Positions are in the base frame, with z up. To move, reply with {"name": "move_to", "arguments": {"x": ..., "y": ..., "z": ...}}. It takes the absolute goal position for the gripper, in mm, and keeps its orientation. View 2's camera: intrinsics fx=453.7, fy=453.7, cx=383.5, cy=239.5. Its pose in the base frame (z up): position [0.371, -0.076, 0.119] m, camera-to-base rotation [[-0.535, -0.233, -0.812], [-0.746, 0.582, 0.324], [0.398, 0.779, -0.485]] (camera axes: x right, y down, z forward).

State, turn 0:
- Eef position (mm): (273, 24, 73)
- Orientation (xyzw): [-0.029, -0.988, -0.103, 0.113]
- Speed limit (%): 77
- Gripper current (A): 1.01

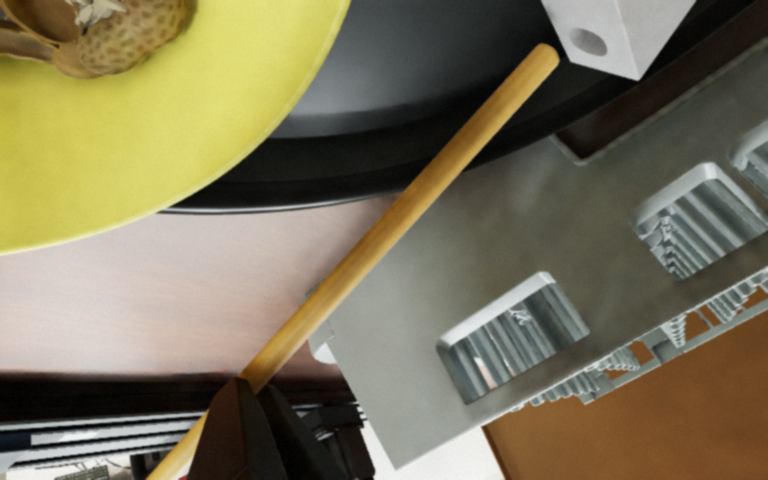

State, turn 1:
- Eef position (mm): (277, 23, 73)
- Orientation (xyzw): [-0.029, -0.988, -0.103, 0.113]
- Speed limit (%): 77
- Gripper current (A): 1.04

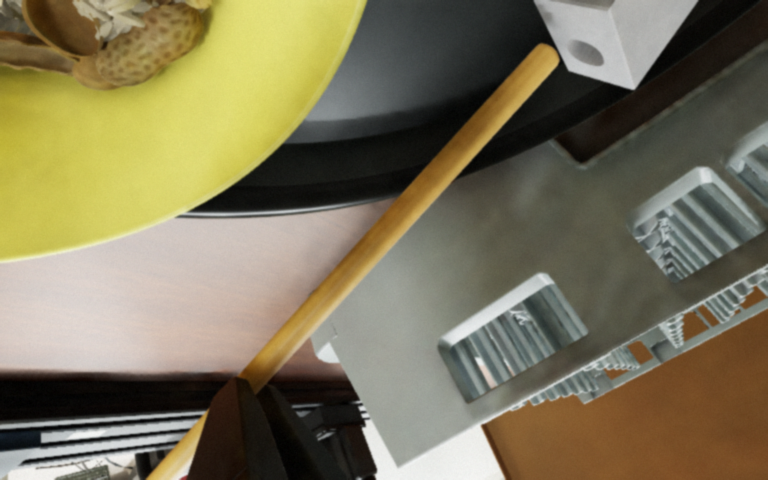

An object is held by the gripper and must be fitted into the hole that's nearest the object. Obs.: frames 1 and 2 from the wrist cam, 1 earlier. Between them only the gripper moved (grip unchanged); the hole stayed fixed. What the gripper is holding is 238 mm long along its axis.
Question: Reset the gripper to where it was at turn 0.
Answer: {"name": "move_to", "arguments": {"x": 273, "y": 24, "z": 73}}
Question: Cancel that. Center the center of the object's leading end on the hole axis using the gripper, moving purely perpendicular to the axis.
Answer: {"name": "move_to", "arguments": {"x": 270, "y": 21, "z": 77}}
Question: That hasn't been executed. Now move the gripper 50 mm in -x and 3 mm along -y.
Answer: {"name": "move_to", "arguments": {"x": 227, "y": 20, "z": 73}}
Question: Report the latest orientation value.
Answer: [-0.029, -0.988, -0.103, 0.113]
